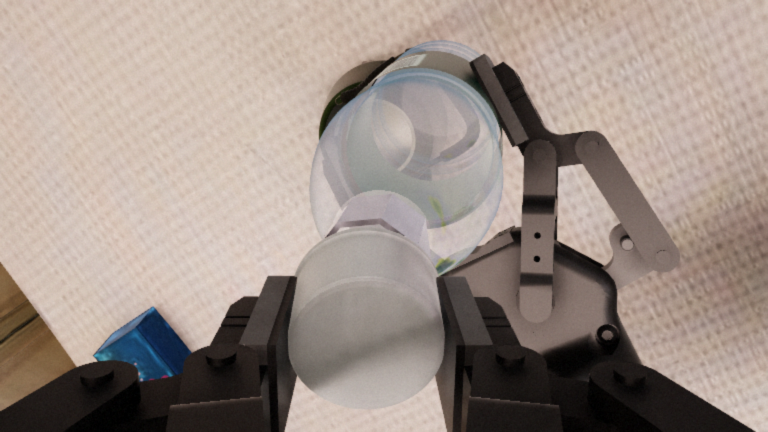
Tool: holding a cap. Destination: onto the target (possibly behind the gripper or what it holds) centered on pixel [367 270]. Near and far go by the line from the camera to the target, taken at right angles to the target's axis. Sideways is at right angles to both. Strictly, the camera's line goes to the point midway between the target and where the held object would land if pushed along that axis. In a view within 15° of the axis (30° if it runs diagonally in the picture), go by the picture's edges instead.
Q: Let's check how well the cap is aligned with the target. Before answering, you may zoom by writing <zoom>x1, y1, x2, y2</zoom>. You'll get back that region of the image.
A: <zoom>210, 160, 460, 410</zoom>
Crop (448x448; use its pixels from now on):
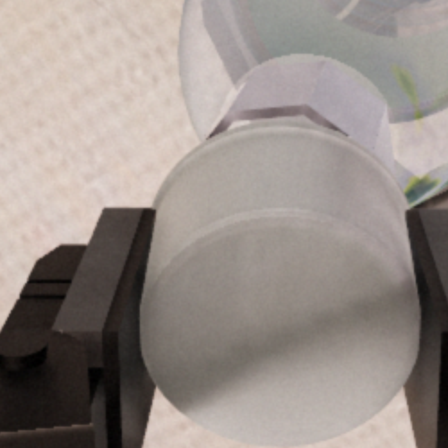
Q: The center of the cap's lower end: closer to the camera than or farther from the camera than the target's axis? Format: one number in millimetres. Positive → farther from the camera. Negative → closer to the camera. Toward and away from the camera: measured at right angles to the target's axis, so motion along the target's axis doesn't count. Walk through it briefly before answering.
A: Leading end at (280, 239), target at (282, 198)
Gap along the axis ≈ 4.8 mm
Pushed straight on, it lands at (287, 223)
Its miss has a component of 21.0 px farther from the camera
Scale that way ≈ 6.75 px/mm
Offset = 21.0 / 6.75 = 3.1 mm
Answer: 3.1
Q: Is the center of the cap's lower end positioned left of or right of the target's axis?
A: right
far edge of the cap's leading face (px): (237, 343)
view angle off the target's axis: 28°
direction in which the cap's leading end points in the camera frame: [-0.02, -0.41, 0.91]
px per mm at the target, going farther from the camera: 6.8
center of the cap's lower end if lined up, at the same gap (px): (275, 214)
